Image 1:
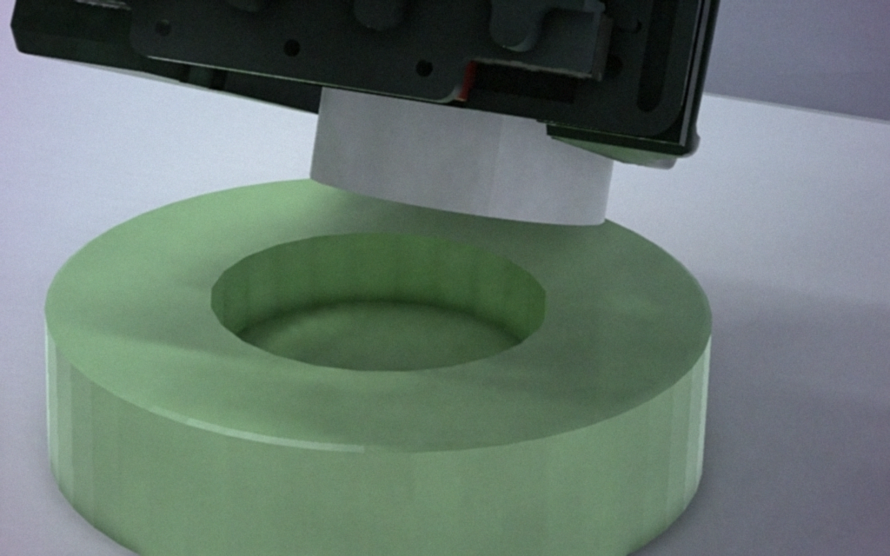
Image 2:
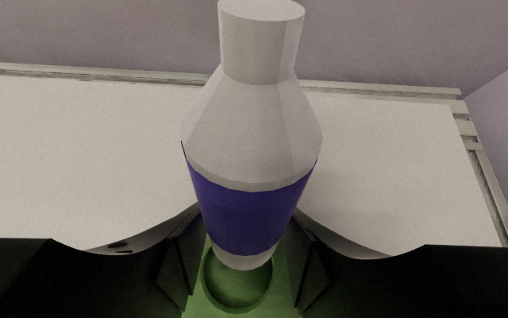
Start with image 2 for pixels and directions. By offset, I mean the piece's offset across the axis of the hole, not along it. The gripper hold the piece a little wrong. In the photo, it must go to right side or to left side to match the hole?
Left side
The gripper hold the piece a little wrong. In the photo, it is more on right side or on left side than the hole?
Right side
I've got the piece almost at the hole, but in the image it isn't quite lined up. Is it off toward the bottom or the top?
top
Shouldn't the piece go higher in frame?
No
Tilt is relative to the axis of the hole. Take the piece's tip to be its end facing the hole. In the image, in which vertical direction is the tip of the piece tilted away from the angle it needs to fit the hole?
Down
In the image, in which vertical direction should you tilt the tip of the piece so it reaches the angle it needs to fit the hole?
Up
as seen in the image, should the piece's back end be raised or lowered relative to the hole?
it should be lowered.
